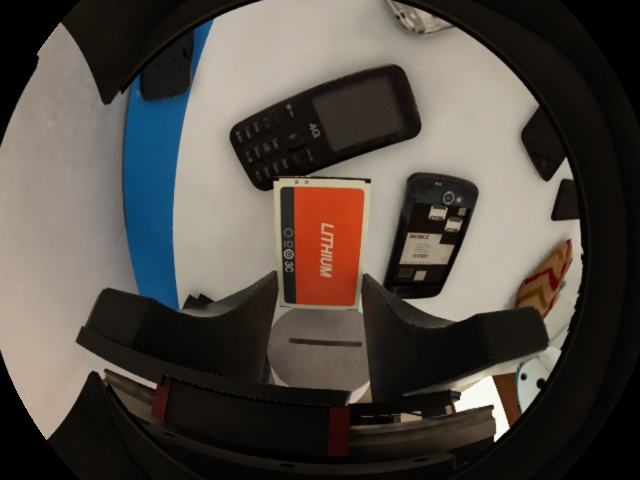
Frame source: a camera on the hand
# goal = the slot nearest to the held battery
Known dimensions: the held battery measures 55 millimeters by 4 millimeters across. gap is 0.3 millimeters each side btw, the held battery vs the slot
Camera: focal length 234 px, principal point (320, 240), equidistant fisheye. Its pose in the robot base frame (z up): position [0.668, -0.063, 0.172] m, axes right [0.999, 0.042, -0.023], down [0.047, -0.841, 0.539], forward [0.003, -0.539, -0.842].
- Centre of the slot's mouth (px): (325, 343)
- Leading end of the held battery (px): (318, 307)
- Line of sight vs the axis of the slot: 32 deg
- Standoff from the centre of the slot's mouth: 29.6 mm
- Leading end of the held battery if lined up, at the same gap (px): (327, 319)
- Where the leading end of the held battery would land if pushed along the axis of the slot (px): (317, 331)
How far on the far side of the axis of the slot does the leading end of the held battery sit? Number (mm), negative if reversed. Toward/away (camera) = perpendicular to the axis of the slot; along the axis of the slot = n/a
10.1
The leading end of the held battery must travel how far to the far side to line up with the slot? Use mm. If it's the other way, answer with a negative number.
-10.1
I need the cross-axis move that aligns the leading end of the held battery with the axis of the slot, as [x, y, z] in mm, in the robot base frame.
[6.3, 0.0, 10.4]
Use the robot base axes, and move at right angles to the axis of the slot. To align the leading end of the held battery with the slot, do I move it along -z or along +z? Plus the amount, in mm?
10.4 mm +z
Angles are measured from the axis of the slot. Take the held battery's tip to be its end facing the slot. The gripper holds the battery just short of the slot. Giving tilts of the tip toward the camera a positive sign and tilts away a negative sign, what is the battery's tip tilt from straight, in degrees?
+13°
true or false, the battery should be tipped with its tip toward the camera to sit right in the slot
false
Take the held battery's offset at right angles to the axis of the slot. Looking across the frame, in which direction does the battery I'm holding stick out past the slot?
To the left.
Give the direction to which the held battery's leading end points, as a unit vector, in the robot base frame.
[0.02, -0.97, 0.23]
